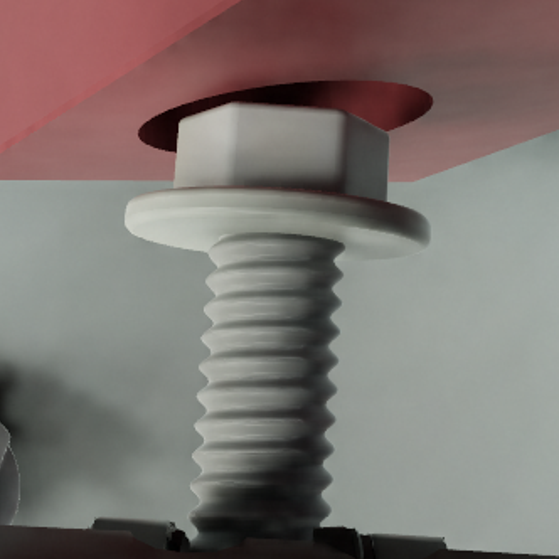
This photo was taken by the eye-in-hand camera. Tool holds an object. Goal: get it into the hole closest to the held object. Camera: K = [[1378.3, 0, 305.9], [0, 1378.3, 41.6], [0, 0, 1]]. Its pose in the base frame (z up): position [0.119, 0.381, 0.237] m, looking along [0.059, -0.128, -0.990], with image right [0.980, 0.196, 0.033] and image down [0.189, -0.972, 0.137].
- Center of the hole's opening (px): (286, 121)
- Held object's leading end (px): (285, 121)
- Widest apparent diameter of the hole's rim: 297 px
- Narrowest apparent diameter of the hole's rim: 67 px
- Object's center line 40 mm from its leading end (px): (261, 488)
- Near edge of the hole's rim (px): (282, 84)
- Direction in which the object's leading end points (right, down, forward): [0.06, -0.96, 0.27]
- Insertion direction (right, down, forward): [-0.11, -0.95, 0.28]
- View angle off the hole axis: 77 deg
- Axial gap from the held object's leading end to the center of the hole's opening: 2.1 mm
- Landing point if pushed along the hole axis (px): (283, 103)

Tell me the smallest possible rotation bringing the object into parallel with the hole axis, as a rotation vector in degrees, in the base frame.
[-1, 4, 9]

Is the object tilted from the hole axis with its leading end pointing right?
Yes

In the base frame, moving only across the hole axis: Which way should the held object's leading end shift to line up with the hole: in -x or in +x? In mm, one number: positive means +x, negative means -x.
1.2

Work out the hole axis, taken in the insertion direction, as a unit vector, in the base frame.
[-0.28, 0.87, -0.41]

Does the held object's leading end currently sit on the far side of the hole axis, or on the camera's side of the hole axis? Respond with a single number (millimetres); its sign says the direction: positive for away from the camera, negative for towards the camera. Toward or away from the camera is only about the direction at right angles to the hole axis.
-9.1

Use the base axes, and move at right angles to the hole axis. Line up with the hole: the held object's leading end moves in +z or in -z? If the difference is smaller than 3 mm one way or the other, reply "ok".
-z

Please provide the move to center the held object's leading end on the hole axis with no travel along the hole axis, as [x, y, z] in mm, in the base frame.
[1.2, -3.5, -8.3]
